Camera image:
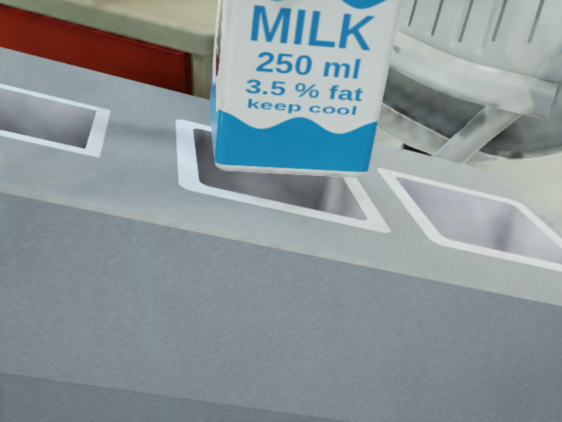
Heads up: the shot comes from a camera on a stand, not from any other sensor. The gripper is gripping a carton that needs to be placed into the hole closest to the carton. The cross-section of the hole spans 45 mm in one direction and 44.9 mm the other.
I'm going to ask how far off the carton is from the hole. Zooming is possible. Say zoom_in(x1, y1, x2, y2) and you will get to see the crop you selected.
zoom_in(90, 0, 440, 350)
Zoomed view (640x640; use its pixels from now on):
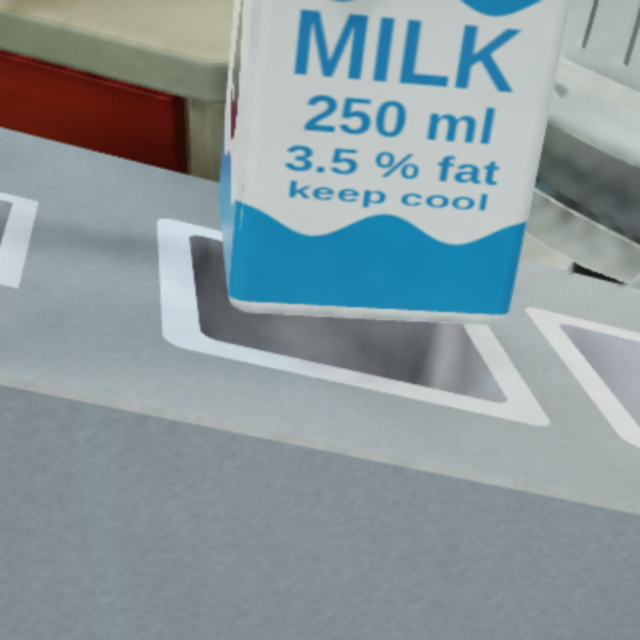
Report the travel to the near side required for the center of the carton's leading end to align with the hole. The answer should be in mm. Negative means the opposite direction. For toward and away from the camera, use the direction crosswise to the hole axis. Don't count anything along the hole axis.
0
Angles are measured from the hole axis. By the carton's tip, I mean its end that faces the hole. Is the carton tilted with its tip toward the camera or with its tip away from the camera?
It's tilted 7° with its tip away from the camera.
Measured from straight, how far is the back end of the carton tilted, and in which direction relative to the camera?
7°, toward the camera
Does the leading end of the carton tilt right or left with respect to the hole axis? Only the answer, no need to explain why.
right
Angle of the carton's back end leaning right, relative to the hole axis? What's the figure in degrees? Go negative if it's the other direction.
-9
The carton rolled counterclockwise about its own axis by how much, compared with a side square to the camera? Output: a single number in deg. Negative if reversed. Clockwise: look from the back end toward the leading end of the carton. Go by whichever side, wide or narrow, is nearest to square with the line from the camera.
11
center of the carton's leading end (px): (352, 267)
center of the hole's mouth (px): (338, 312)
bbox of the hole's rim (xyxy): [188, 232, 513, 406]
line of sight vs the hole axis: 72°
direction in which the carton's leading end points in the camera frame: [-0.12, 0.87, 0.47]
